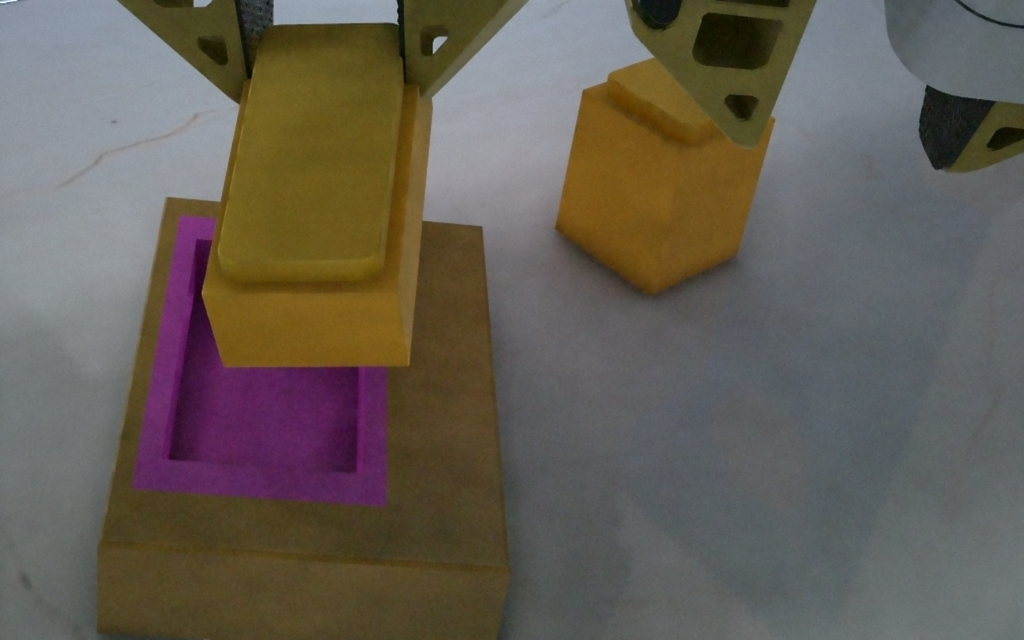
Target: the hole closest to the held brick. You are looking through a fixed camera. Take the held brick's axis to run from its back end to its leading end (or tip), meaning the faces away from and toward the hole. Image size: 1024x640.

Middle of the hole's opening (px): [273, 347]
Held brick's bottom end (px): [334, 229]
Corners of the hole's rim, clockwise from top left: [196, 238], [366, 254], [363, 473], [160, 459]
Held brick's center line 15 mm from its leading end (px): [323, 170]
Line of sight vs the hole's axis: 51.6 degrees
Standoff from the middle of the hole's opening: 26.3 mm
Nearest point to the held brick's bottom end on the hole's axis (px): [283, 232]
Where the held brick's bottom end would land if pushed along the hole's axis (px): [322, 342]
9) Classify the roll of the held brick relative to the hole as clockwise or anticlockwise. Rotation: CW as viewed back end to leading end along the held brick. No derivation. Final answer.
Clockwise
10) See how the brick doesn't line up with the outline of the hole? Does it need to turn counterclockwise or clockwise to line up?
counterclockwise
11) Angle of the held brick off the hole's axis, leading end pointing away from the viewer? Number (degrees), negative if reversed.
+13.1
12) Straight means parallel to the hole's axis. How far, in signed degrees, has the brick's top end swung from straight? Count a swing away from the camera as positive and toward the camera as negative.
-13.1°
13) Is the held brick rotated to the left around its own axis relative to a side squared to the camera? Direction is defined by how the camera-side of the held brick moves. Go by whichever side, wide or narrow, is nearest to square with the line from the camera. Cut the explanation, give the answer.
Yes
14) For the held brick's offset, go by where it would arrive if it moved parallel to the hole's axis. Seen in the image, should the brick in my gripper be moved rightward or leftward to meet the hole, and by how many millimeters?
Leftward, 9.2 mm
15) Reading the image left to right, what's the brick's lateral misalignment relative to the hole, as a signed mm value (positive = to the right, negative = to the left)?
+9.2 mm
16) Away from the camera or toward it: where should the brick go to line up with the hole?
Toward it
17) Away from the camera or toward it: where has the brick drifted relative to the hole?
Away from it
